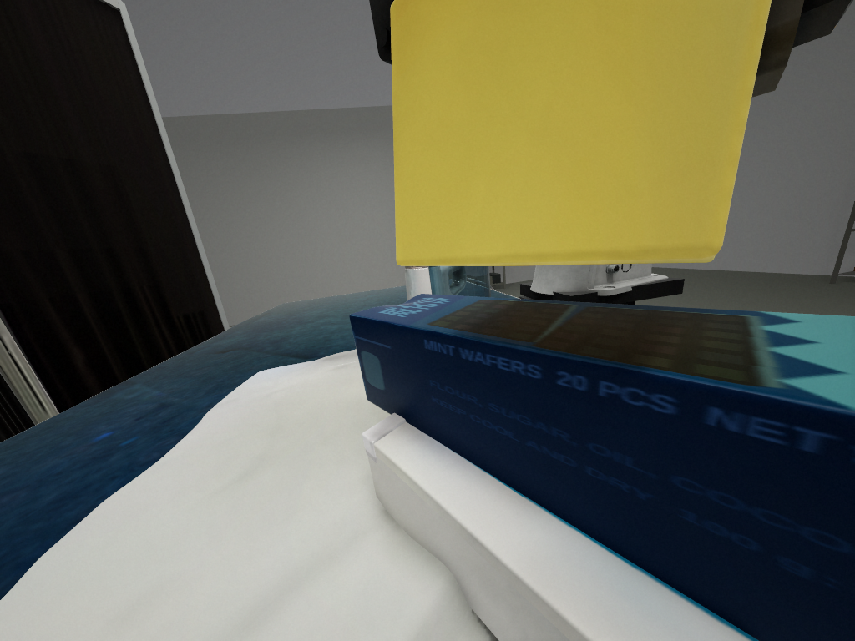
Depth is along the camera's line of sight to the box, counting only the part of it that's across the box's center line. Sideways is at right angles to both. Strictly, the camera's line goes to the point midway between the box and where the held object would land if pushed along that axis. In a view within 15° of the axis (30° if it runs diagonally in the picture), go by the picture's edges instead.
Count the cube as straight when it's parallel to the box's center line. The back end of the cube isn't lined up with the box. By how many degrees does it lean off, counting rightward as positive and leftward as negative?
+3.6°
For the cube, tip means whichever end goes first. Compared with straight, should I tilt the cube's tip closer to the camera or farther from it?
Farther from the camera.
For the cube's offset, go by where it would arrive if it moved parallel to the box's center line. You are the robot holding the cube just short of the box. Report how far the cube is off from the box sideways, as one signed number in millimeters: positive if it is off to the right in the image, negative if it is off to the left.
-2.2 mm
